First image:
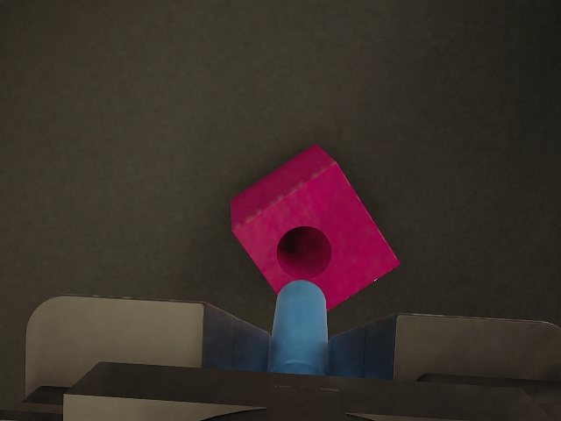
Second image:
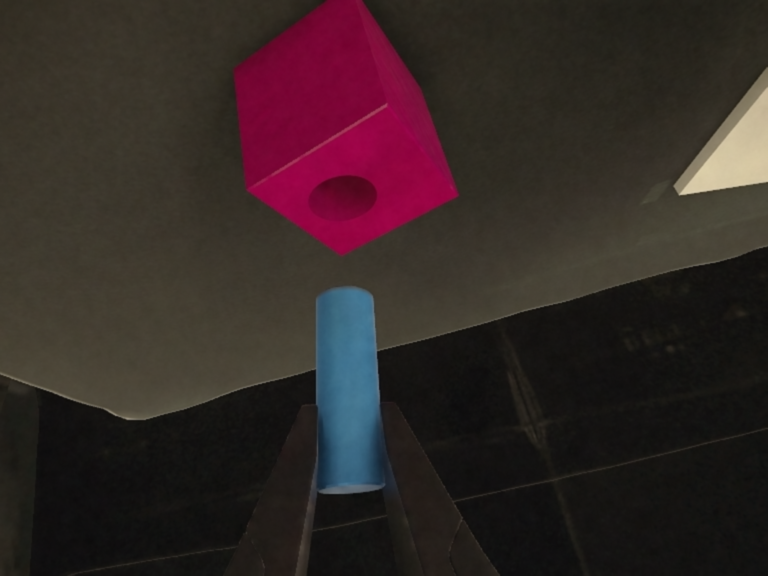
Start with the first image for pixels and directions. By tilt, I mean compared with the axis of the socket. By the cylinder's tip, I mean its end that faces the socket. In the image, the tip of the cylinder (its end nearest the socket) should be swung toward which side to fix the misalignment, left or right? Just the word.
left
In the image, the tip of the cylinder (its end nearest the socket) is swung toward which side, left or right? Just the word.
right
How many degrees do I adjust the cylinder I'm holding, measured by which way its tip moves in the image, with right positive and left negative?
-8°
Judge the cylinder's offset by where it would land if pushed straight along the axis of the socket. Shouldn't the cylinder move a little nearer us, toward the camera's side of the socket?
Yes
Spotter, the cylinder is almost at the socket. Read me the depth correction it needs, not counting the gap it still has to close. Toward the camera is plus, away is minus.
+5.3 mm
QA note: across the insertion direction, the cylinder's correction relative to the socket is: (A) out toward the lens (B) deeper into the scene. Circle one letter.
A
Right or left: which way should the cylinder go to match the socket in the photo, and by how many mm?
Right, 6.7 mm
